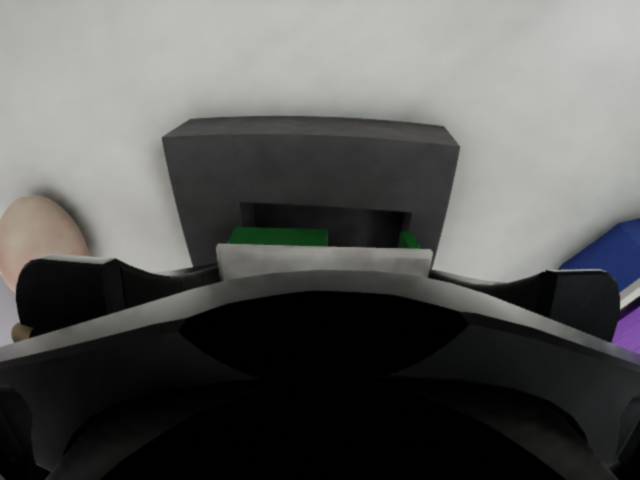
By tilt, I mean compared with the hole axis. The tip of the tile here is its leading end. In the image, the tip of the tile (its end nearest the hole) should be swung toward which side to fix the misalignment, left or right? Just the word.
right
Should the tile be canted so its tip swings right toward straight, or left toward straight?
Right
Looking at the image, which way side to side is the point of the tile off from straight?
Left
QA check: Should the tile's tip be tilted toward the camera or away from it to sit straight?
The tip should be tilted 11° toward the camera.
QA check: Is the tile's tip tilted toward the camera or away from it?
The tip is tilted 11° away from the camera.
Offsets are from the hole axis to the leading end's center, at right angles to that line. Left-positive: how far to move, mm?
1.1 mm
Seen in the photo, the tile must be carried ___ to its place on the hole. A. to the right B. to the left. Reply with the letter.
B
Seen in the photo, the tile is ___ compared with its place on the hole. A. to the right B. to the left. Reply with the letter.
A
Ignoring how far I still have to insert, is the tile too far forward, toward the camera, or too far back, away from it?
It's too far back.
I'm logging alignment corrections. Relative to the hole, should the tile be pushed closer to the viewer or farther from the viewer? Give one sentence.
It should be pushed closer to the viewer.
